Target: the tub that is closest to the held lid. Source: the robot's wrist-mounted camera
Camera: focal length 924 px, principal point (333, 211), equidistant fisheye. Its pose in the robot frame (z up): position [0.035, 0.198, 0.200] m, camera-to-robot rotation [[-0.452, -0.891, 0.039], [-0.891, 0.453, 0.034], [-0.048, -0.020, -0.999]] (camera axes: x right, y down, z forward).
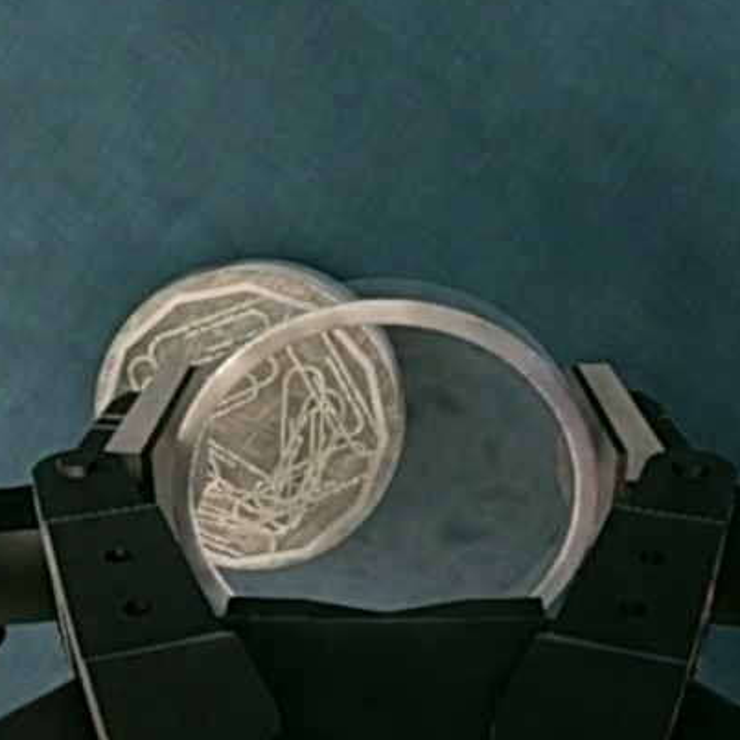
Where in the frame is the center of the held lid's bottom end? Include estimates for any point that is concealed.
(384, 470)
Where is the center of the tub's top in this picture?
(240, 428)
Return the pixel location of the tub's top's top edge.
(238, 282)
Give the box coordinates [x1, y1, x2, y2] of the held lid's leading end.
[186, 279, 582, 628]
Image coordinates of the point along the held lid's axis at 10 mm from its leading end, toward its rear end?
(384, 502)
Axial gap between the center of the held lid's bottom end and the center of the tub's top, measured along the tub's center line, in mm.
Unclear from nearly end-on: roughly 25 to 43 mm. A look from the side would help.
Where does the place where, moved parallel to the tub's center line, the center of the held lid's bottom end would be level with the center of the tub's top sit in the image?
(383, 429)
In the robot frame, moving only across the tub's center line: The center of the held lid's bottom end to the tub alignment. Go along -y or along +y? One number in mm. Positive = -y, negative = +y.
-24
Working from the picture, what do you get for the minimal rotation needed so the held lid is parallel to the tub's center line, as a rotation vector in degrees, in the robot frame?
[6, 11, 0]
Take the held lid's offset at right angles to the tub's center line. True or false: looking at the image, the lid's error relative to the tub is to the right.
True
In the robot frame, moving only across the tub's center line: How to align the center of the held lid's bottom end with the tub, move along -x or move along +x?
+x
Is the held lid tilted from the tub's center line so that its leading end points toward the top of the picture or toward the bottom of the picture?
Up
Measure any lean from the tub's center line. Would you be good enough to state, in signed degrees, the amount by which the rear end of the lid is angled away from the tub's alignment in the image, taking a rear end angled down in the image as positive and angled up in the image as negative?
+12°
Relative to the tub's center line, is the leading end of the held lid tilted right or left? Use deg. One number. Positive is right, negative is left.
0
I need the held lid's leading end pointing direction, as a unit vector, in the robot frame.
[0.19, -0.10, -0.98]
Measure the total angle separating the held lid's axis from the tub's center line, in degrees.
12 degrees
